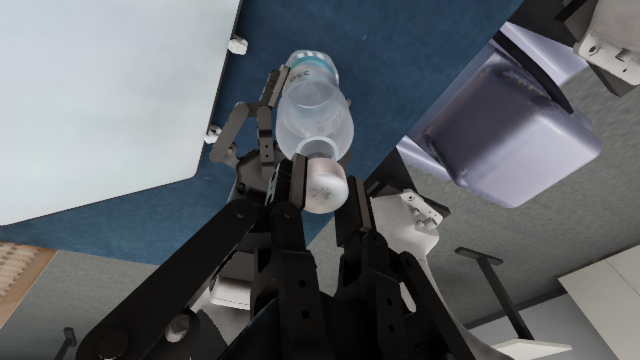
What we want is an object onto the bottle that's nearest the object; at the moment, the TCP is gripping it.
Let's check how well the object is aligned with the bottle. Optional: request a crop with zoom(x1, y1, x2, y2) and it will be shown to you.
zoom(240, 60, 400, 220)
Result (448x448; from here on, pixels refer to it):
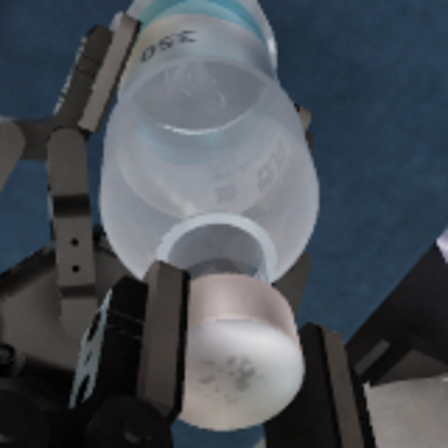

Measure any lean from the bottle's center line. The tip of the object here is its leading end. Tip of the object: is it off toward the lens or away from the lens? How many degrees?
Away from the lens, 5°

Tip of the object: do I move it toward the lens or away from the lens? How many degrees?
Toward the lens, 5°

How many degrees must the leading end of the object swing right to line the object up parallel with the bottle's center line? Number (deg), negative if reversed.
1

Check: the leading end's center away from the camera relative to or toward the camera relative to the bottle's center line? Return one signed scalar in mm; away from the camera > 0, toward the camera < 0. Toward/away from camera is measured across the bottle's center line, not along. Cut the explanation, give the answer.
-9

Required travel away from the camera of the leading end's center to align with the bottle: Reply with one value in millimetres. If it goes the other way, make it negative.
9
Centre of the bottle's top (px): (215, 264)
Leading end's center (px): (223, 331)
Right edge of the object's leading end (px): (293, 324)
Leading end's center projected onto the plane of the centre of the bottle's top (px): (213, 235)
